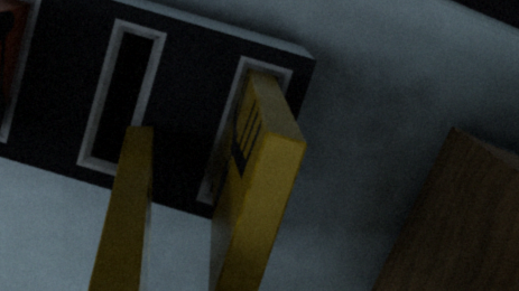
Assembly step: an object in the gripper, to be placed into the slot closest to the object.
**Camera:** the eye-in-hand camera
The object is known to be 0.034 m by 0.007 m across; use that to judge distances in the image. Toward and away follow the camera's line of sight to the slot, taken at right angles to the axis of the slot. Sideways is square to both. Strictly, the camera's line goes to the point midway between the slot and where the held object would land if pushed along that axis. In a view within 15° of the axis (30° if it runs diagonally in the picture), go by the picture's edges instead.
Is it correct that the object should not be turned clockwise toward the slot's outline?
No

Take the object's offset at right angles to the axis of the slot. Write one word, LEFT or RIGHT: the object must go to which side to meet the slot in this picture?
LEFT

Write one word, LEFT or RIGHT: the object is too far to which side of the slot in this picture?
RIGHT

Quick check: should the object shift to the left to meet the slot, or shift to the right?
It should shift to the left.

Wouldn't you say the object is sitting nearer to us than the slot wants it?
No

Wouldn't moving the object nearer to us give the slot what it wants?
Yes

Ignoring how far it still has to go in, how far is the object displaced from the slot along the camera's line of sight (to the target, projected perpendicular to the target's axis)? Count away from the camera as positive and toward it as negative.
+18.4 mm

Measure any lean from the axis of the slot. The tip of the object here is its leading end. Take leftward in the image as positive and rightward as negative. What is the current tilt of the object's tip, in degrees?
5°

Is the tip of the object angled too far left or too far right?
Too far left

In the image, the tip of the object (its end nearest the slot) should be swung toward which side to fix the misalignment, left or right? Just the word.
right
